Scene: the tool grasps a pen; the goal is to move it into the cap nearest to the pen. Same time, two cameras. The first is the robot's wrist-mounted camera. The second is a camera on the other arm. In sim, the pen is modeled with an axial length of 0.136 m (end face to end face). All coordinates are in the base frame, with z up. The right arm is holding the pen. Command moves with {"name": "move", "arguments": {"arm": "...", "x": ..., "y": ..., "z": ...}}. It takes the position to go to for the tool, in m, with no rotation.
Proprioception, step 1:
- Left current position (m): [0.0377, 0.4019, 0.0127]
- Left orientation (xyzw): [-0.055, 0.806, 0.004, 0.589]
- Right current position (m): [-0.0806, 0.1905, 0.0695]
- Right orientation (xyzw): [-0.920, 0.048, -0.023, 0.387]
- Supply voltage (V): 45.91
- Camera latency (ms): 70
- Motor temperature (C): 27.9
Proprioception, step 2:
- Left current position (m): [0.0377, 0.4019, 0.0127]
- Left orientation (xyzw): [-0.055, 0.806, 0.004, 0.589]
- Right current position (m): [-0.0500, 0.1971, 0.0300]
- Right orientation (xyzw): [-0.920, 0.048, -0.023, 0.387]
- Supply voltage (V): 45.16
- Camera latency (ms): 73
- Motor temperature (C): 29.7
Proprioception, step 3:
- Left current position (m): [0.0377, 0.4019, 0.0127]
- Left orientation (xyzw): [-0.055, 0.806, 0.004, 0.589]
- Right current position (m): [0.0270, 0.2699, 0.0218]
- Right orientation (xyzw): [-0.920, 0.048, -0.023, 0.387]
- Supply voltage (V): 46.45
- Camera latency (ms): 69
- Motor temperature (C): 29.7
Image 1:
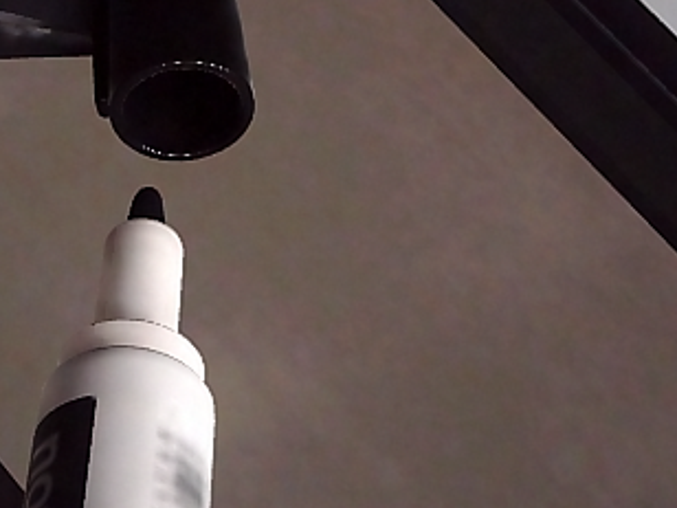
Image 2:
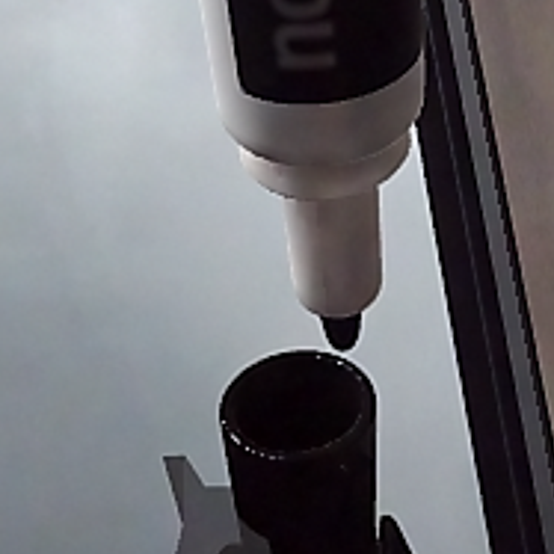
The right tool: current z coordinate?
0.0218 m
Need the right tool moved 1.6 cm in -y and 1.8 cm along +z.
{"name": "move", "arguments": {"arm": "right", "x": 0.0270, "y": 0.2539, "z": 0.0398}}
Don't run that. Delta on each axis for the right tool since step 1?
[0.1076, 0.0794, -0.0477]
